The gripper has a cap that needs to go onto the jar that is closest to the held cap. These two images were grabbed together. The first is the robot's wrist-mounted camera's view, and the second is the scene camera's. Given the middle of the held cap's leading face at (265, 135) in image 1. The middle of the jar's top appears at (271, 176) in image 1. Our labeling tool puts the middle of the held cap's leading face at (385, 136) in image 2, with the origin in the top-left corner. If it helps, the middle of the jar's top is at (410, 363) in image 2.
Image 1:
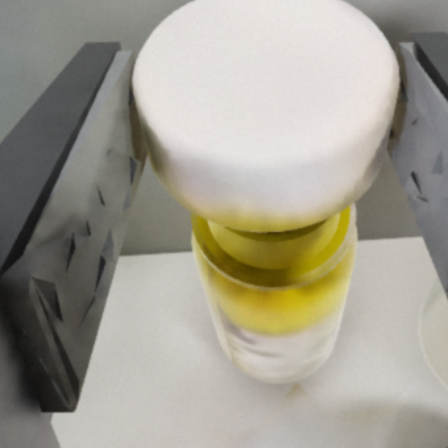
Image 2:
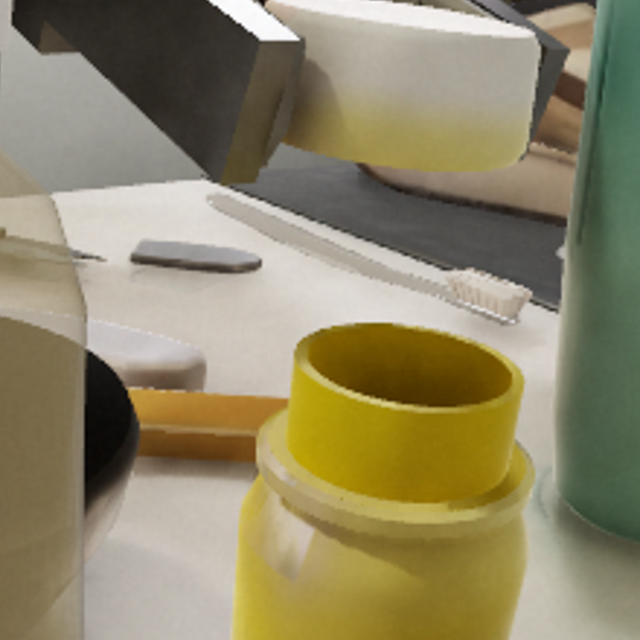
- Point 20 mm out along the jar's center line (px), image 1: (268, 102)
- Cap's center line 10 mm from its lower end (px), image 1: (264, 80)
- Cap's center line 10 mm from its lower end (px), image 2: (398, 48)
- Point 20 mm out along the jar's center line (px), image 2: (435, 188)
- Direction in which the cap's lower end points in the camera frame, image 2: [-0.13, 0.94, 0.33]
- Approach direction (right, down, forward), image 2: [-0.12, 0.95, 0.29]
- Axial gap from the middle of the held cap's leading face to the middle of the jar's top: 23.7 mm
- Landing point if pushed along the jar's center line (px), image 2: (360, 334)
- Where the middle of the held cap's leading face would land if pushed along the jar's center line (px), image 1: (269, 222)
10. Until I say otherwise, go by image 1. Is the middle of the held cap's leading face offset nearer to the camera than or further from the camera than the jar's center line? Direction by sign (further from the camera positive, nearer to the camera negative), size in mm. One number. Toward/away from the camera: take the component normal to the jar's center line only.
-9.3
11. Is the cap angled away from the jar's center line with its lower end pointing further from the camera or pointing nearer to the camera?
Nearer
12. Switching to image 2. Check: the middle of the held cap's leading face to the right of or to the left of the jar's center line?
Left
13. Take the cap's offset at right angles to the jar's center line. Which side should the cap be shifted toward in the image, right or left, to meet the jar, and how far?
Right, 6.1 mm
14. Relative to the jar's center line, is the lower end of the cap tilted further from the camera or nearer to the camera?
Further
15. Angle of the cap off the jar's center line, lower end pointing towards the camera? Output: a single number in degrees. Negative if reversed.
-2
